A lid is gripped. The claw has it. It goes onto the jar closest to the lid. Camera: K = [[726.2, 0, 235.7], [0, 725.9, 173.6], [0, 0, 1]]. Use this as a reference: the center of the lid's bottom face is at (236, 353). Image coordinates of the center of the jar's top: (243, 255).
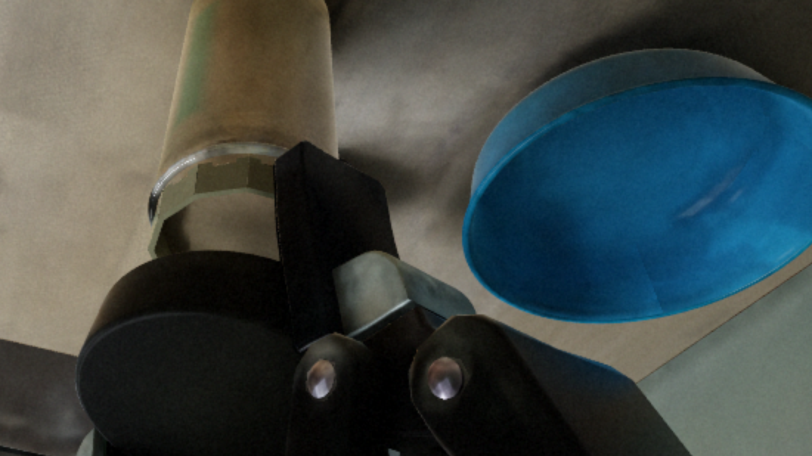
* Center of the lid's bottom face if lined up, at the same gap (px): (233, 404)
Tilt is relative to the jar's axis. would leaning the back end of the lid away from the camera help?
yes
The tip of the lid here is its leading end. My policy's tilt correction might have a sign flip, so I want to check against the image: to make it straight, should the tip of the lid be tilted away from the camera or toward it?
The tip should be tilted toward the camera.
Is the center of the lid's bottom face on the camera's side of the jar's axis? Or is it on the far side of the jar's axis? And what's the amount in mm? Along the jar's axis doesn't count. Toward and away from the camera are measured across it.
Camera's side, 18.2 mm
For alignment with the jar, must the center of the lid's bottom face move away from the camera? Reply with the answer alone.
Yes
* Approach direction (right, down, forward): [0.06, -0.69, 0.72]
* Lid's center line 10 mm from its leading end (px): (224, 401)
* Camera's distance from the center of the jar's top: 16.9 cm
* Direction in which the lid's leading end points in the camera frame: [0.20, -0.60, 0.78]
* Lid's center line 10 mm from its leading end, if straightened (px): (233, 405)
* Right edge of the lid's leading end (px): (380, 380)
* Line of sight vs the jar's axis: 50 deg
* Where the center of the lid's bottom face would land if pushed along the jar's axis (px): (246, 200)
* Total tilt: 10 deg
